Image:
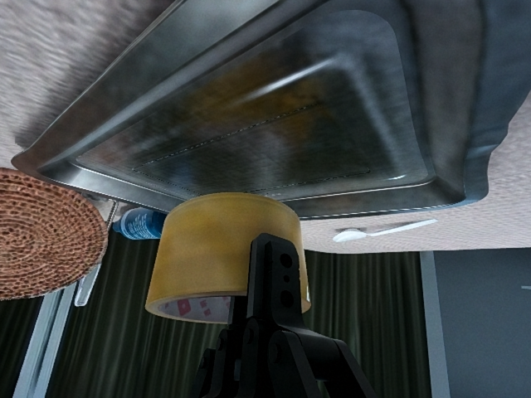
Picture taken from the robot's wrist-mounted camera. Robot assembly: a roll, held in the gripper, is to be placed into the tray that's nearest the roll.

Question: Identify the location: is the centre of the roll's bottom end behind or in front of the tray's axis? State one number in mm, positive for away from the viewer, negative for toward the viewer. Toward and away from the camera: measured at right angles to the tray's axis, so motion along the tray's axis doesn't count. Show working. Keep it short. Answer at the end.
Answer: Leading end at (233, 231), tray at (237, 188)
Gap along the axis ≈ 25.1 mm
Pushed straight in, it lands at (237, 196)
Its miss has a component of 7.9 px away from the viewer
Scale that way ≈ 0.42 px/mm
Offset = 7.9 / 0.42 = 18.8 mm
Answer: 18.8
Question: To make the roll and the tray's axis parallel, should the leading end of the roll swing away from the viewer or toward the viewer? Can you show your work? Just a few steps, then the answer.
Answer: If it were straight, the roll would be seen about 82° from end-on
It's seen about 62° from end-on
Its tail end leans 82 - 62 = 20° toward the viewer, so its leading end points away from the viewer
Answer: toward
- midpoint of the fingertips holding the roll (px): (265, 259)
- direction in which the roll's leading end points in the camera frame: [-0.03, -0.82, 0.57]
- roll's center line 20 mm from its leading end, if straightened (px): (230, 260)
